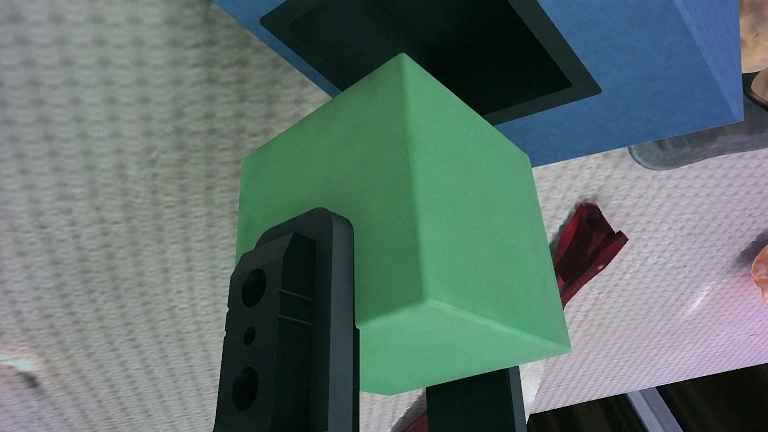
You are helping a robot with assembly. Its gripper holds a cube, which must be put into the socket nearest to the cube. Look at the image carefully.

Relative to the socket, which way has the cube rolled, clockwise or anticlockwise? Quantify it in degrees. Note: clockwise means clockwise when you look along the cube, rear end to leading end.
1 degree clockwise

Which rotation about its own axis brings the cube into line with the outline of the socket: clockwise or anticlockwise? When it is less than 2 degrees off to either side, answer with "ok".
ok

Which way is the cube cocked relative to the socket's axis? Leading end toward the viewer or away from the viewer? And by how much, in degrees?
5 degrees away

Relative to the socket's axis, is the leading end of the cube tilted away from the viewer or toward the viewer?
Away

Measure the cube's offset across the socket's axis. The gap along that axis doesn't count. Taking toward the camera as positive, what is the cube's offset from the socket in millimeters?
-10 mm

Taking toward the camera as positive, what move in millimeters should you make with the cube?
10 mm

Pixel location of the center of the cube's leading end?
(389, 156)

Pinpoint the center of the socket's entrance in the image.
(427, 55)

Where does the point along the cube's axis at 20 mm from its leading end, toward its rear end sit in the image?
(394, 230)

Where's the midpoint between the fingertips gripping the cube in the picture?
(396, 283)

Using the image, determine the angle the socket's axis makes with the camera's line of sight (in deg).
49

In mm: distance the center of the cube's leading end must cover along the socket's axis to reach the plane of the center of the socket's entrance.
25 mm

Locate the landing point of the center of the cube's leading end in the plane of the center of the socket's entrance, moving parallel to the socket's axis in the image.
(410, 77)

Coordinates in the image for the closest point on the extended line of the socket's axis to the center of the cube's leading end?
(406, 138)
